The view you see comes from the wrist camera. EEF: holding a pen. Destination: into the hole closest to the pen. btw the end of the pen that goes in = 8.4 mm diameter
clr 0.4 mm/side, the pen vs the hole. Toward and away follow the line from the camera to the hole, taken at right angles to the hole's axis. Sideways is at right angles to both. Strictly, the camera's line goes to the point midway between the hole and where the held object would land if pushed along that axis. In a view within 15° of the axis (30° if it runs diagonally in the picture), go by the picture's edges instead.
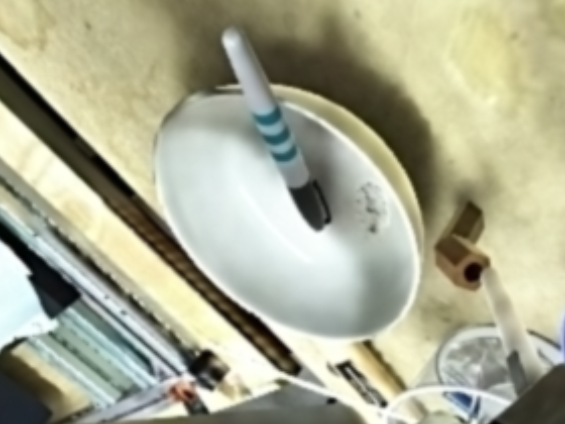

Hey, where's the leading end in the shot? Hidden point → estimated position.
(489, 276)

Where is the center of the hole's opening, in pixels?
(473, 272)

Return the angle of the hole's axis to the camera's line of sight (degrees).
32 degrees

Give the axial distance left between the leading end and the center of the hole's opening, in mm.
14 mm

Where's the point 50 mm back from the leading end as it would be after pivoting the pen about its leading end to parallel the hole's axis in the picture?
(548, 328)

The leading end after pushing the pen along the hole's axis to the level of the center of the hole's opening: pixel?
(477, 265)

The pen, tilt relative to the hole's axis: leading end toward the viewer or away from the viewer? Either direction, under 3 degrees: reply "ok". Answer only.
Away
